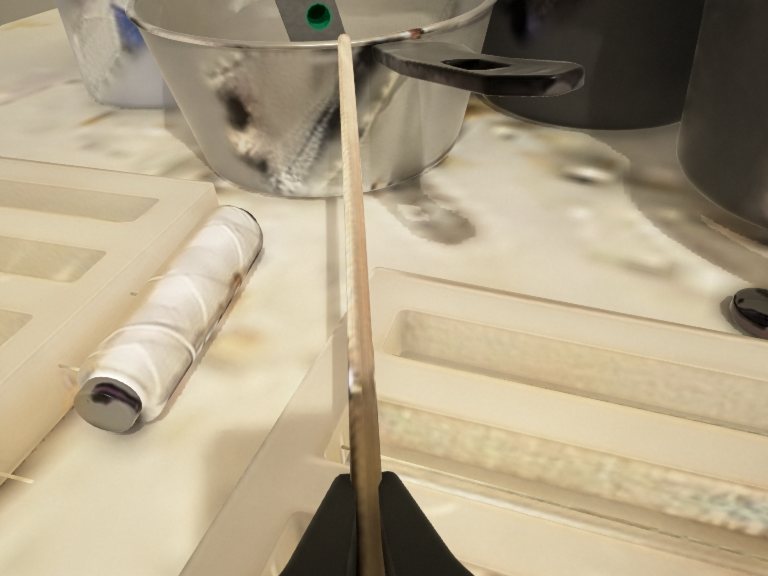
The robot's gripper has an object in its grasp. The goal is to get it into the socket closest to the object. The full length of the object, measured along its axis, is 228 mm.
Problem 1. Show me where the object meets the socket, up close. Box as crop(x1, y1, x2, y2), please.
crop(280, 0, 380, 100)
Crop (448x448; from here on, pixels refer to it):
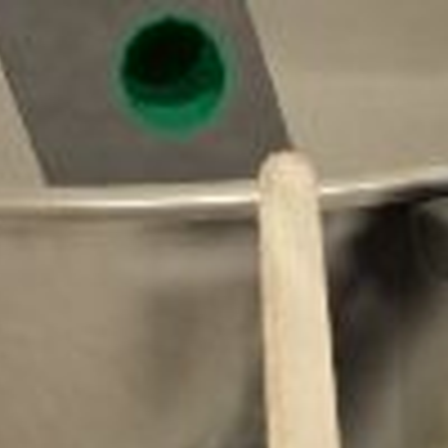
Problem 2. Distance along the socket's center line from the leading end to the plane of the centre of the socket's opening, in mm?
Unclear from nearly end-on: about 51 to 85 mm. A look from the side would settle it.
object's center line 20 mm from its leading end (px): [291, 266]
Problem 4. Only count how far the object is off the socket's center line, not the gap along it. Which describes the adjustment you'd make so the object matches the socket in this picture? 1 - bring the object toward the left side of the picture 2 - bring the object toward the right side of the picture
1
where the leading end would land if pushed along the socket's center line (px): [203, 21]
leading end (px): [287, 178]
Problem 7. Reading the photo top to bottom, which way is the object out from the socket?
Toward the top
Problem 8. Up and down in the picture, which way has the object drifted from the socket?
Up
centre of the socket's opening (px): [173, 74]
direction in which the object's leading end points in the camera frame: [-0.06, -0.65, 0.75]
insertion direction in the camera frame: [-0.20, -0.58, 0.79]
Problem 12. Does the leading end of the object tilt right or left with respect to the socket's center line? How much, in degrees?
8° right
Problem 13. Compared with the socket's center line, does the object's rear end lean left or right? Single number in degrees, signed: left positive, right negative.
8
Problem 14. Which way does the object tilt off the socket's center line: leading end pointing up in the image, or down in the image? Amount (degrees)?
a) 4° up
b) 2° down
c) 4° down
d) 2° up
a
